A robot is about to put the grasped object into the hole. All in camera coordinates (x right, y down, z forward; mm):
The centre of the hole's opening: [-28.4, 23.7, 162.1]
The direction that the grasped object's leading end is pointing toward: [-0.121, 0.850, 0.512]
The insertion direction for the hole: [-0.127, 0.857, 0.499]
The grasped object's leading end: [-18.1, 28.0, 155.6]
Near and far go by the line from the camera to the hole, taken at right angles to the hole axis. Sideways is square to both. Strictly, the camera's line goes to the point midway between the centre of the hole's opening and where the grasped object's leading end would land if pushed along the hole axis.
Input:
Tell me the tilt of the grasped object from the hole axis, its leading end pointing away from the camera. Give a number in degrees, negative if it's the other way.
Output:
0.8

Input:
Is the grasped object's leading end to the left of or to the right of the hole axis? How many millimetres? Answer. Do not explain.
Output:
9.6 mm right

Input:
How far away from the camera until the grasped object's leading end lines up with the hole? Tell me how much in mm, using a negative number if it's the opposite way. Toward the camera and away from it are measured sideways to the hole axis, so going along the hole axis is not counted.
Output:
8.6

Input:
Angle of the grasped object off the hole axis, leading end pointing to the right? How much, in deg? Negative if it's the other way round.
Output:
0.4
